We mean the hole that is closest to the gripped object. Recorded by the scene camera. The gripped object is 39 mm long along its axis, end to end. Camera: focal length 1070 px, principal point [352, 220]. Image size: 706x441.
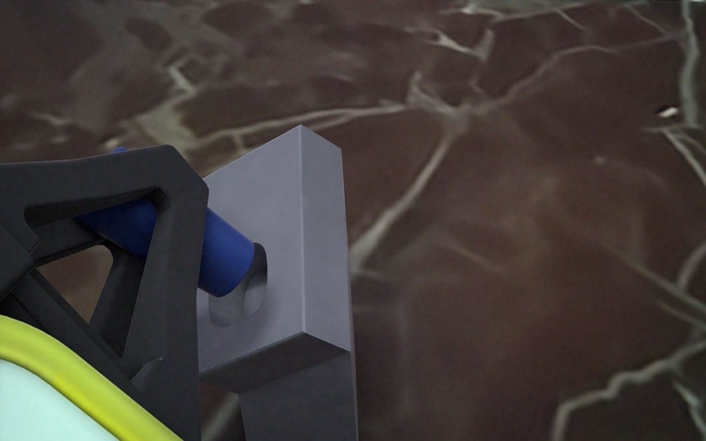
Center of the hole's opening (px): [237, 284]
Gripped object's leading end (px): [233, 268]
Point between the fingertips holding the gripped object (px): [169, 188]
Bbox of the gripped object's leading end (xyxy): [211, 239, 255, 298]
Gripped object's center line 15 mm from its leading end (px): [183, 237]
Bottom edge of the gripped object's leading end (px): [215, 297]
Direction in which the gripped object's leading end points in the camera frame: [0.71, 0.51, 0.48]
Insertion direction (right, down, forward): [0.65, 0.36, 0.67]
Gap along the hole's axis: 14.0 mm
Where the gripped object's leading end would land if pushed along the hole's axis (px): [274, 287]
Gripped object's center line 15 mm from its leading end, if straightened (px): [185, 247]
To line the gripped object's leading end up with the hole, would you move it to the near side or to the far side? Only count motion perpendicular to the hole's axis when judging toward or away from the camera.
Far side
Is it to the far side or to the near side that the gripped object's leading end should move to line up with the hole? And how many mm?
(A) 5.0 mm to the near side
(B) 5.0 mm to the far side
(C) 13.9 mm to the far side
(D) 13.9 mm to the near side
C
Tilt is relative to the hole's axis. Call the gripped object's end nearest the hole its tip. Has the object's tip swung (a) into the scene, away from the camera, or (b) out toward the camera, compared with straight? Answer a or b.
b
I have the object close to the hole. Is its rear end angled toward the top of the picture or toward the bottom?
Top
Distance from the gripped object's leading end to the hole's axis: 14.2 mm
